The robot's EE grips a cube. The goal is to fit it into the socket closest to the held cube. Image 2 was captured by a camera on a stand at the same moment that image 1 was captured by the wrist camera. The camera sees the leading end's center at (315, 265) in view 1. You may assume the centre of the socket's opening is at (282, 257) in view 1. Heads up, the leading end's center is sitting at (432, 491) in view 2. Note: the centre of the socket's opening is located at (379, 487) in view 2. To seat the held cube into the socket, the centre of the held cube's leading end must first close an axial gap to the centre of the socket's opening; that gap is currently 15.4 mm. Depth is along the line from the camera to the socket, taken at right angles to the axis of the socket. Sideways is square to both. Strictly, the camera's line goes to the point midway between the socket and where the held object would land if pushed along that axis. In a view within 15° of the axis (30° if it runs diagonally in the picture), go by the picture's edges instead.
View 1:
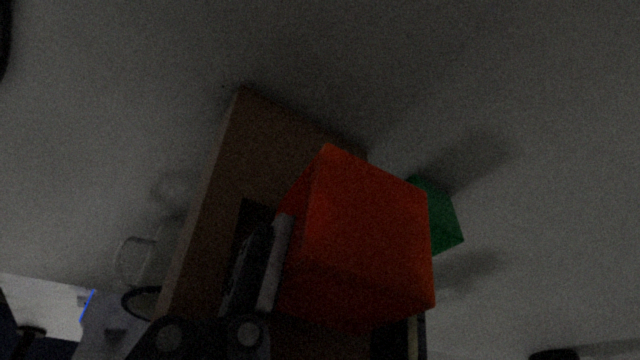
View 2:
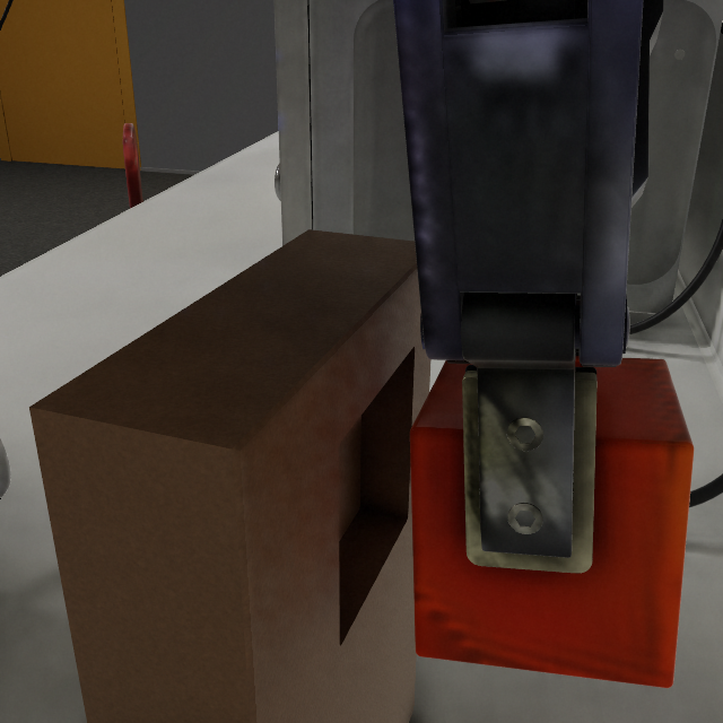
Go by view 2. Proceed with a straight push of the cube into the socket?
No. Swing the cube's back end 7 degrees down in the image and 2 degrees closer to the camera, pivoting on its leading end. Turn it 6 degrees counterclockwise, as seen from its back end. Shift the cube 1.7 mm down in the image and 12.5 mm farther from the camera. Then guide it straight in.
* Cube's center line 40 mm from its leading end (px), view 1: (363, 228)
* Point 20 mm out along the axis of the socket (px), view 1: (303, 239)
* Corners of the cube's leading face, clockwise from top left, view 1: (278, 202), (363, 238), (356, 338), (249, 302)
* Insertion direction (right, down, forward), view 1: [-0.56, 0.56, 0.62]
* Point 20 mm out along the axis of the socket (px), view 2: (460, 505)
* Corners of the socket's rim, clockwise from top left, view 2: (415, 345), (408, 518), (339, 648), (338, 444)
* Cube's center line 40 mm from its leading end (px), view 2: (623, 506)
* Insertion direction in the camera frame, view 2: [-0.94, -0.15, 0.31]
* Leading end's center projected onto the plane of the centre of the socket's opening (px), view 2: (366, 477)
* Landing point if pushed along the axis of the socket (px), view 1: (297, 278)
